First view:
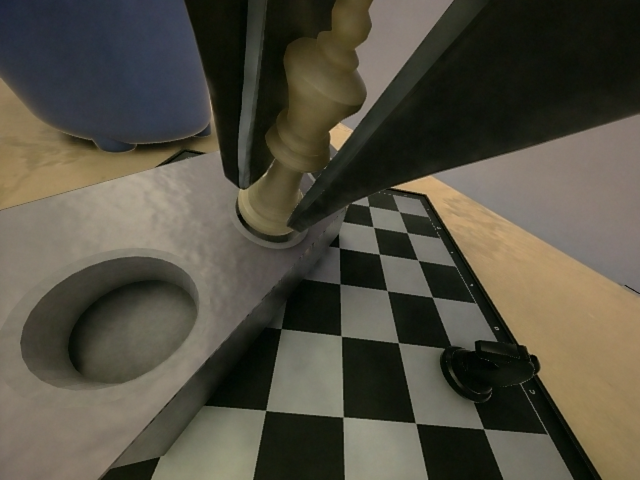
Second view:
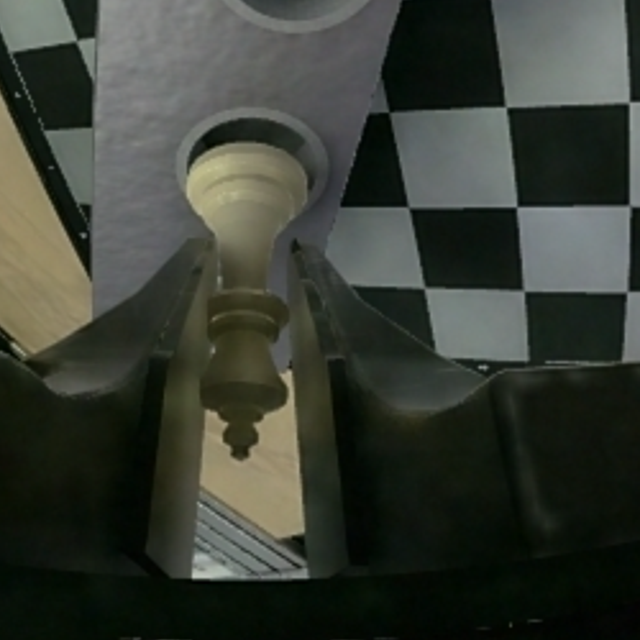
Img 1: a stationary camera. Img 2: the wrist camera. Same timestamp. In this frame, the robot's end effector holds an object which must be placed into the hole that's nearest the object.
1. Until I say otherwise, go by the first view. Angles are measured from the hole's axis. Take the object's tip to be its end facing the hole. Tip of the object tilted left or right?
Right
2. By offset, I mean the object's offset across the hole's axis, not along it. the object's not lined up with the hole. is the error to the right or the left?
to the left
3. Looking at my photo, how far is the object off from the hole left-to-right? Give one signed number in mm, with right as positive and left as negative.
-1.0 mm
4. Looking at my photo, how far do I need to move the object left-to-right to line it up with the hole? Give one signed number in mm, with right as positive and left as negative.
+1.0 mm
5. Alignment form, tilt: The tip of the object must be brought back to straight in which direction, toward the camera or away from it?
The tip must be brought back 10.1° toward the camera.
